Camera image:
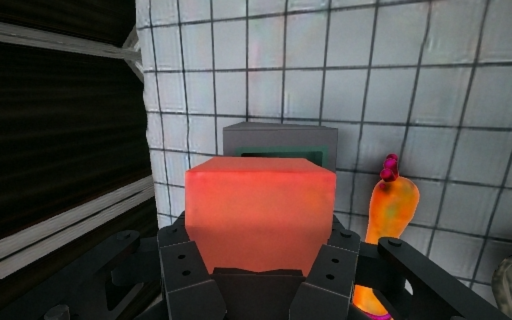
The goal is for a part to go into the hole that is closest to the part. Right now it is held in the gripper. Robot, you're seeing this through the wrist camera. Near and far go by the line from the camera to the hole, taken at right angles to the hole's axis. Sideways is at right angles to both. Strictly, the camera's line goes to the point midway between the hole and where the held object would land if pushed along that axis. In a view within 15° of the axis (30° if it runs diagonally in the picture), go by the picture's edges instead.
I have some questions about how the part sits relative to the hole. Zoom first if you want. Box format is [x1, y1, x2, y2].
[150, 70, 380, 300]
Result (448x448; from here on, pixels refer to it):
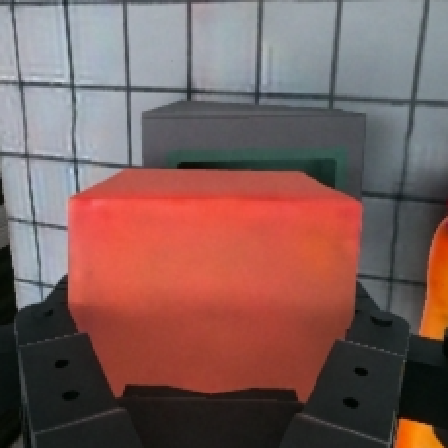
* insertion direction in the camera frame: [-0.12, -0.19, 0.97]
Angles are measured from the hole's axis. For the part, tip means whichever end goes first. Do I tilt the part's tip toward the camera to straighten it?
Yes.
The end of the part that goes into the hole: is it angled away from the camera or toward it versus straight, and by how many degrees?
Away from the camera, 7.3°
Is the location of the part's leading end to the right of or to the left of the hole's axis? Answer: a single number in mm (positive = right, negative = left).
-20.7
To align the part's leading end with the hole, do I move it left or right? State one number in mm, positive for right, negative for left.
20.7
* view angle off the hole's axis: 23.1°
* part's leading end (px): [211, 257]
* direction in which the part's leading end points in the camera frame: [0.01, -0.12, 0.99]
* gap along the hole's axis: 22.6 mm
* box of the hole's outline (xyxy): [177, 158, 336, 315]
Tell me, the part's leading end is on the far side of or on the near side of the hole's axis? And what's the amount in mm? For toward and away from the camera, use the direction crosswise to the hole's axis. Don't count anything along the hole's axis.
11.3 mm to the near side
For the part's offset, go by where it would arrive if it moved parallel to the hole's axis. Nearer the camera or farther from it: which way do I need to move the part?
Farther from it.
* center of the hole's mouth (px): [256, 237]
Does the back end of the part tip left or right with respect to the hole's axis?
left
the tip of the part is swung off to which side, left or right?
right
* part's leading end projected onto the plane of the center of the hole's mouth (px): [204, 238]
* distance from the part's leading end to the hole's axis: 23.6 mm
